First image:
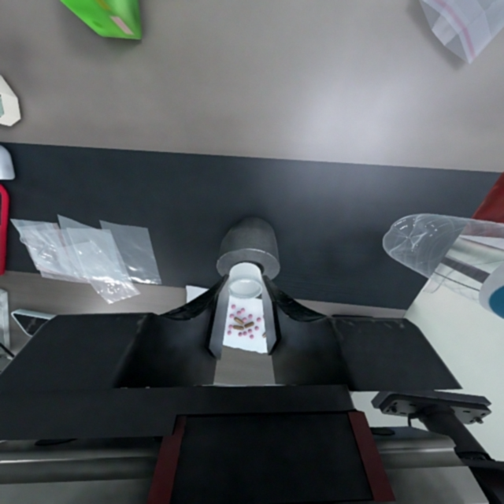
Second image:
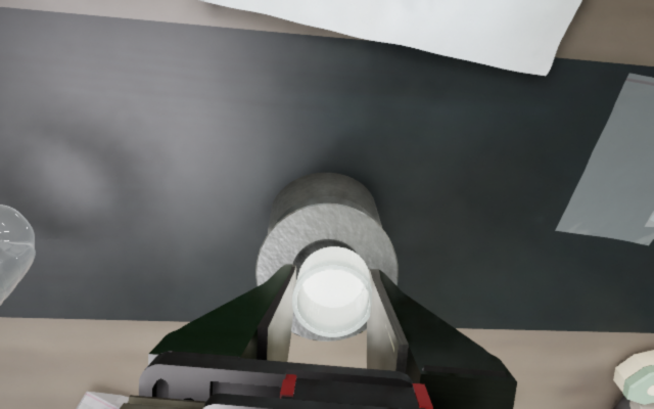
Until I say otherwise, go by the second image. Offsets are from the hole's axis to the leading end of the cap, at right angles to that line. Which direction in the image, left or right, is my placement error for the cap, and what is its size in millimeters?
Right, 3 mm

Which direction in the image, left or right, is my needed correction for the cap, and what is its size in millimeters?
Left, 3 mm

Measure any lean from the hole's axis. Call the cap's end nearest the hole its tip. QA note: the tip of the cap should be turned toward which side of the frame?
Left

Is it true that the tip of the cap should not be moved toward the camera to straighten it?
Yes

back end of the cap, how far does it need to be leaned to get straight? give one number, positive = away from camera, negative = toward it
-8°

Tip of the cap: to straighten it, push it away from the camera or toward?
Away
